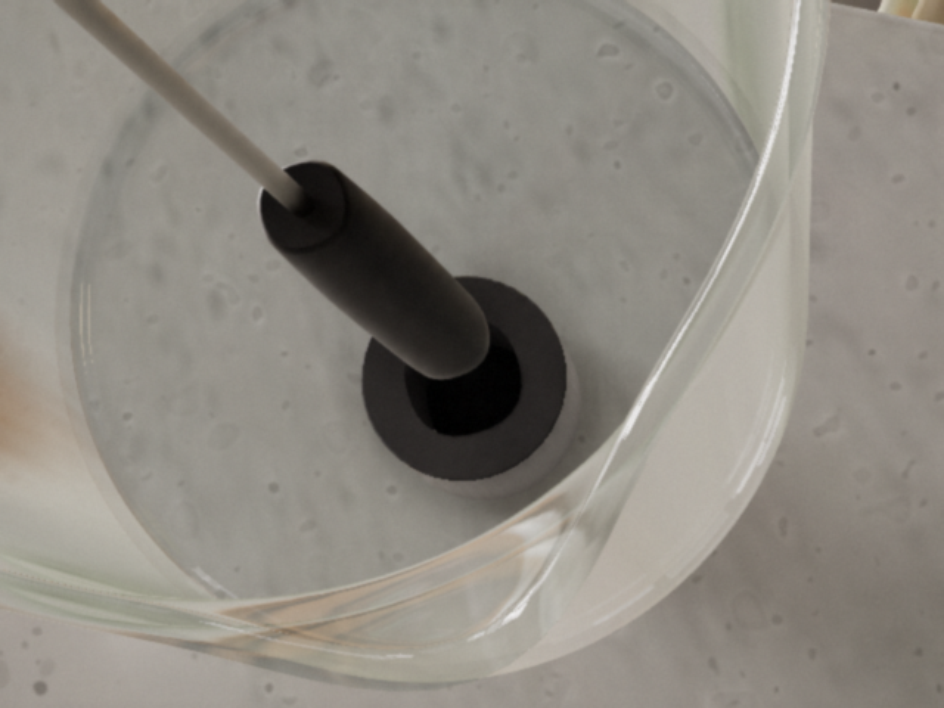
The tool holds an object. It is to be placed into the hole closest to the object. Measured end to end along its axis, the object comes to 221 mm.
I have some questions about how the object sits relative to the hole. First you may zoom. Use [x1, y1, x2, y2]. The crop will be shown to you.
[300, 190, 590, 480]
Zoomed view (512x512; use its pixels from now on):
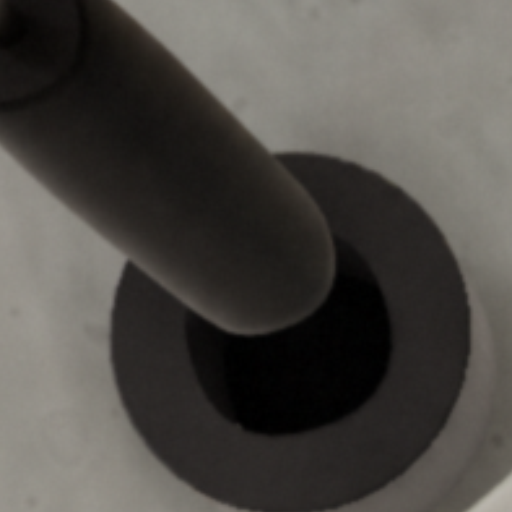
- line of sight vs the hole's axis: 10°
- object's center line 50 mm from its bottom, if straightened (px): (182, 157)
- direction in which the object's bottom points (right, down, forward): [0.21, 0.19, 0.96]
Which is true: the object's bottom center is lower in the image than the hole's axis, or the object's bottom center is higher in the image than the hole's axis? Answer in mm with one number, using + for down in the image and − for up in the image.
-3.1
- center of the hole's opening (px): (288, 331)
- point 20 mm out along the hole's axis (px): (259, 297)
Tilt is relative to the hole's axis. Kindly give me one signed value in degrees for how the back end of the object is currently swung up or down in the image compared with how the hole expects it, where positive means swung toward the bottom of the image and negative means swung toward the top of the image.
-3°
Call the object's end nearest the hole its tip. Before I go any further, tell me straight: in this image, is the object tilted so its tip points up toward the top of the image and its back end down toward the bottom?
No
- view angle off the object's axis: 17°
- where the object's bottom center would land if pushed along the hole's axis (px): (288, 293)
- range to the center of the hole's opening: 42.9 cm
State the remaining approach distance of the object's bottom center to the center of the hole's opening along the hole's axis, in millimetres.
Unclear when looking along the axis: probably 0 to 22 mm. A side view would help.
